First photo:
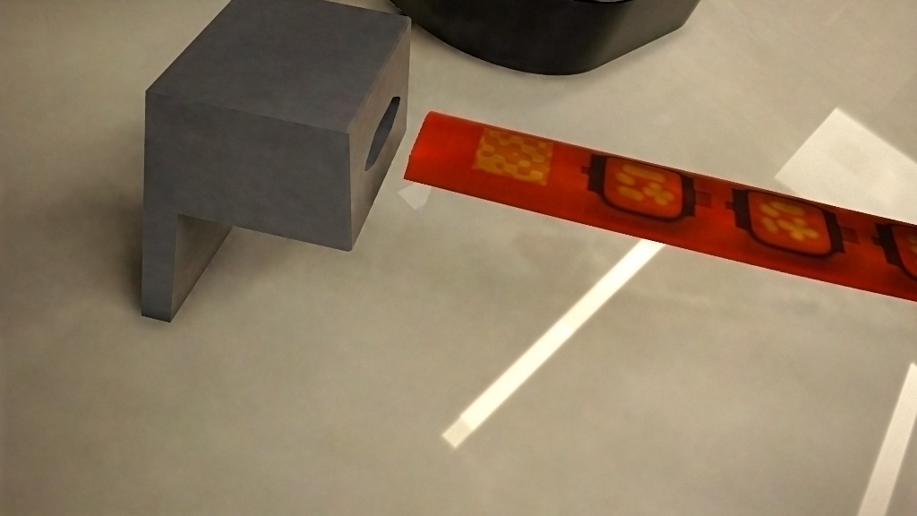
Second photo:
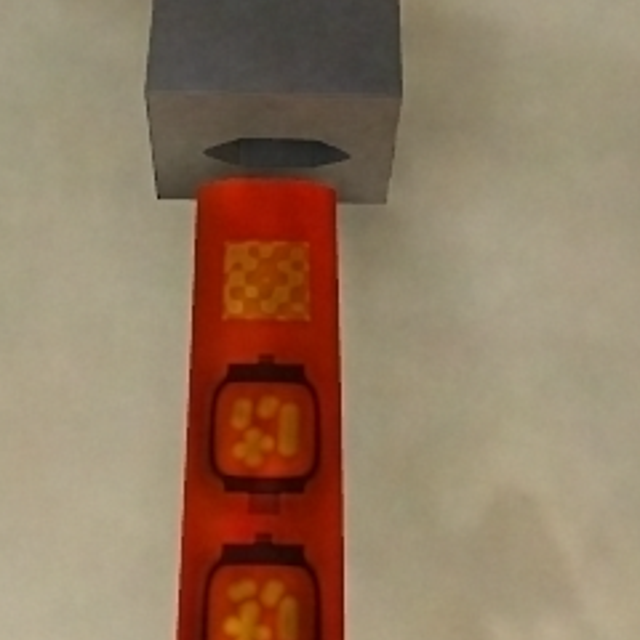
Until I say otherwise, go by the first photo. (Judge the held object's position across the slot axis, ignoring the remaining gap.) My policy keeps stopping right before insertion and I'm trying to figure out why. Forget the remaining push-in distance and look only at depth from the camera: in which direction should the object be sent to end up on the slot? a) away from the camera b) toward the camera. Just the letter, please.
a
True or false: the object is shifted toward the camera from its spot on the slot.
True
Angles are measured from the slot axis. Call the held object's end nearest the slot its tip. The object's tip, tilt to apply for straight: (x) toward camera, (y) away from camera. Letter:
y
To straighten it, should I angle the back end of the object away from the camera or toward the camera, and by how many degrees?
Toward the camera, 2 degrees
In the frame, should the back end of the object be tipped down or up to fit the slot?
up
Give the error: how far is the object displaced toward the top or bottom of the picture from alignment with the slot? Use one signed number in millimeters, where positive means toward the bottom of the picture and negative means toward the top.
+0.8 mm
